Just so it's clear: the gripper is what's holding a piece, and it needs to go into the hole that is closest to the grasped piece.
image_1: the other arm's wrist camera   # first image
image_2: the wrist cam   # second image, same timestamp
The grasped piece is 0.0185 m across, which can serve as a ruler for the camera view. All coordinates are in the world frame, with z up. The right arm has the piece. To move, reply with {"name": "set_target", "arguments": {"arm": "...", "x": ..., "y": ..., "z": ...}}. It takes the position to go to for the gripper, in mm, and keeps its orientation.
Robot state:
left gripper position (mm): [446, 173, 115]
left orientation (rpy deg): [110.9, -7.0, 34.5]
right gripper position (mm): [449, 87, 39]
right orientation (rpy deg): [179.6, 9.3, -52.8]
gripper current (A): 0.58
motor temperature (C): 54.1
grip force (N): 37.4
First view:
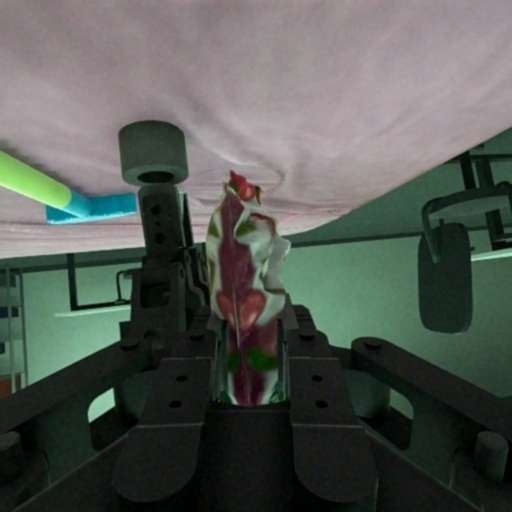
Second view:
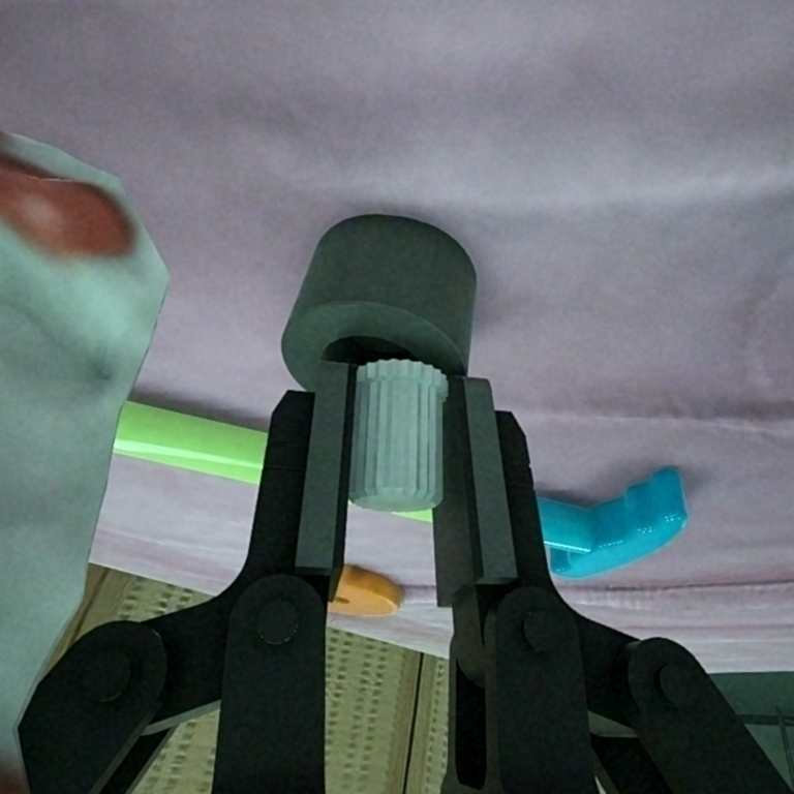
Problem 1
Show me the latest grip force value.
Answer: 37.4 N

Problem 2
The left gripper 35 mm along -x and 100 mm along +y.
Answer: {"name": "set_target", "arguments": {"arm": "left", "x": 411, "y": 273, "z": 115}}

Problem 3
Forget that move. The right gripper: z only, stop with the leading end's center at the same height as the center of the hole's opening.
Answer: {"name": "set_target", "arguments": {"arm": "right", "x": 449, "y": 87, "z": 33}}
